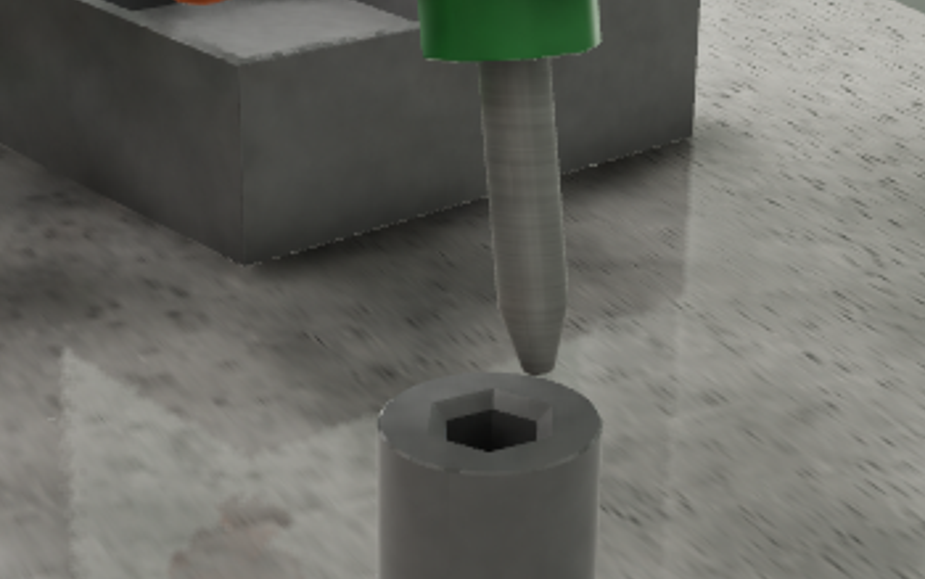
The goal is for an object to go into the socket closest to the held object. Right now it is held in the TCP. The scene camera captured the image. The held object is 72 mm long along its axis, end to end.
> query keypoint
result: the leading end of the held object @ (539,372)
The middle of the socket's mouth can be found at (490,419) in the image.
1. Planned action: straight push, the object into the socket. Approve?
No. Tilt the object's tail end 6° to the right and 11° nearer to the camera, pivoting on its lower end. Shift the object 5 mm to the left and 2 mm nearer to the camera. Then push it straight in.
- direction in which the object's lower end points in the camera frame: [0.05, 0.98, 0.19]
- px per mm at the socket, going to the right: 10.2
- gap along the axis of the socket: 4 mm
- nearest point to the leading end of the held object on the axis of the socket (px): (491,381)
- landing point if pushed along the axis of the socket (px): (537,409)
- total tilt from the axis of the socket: 13°
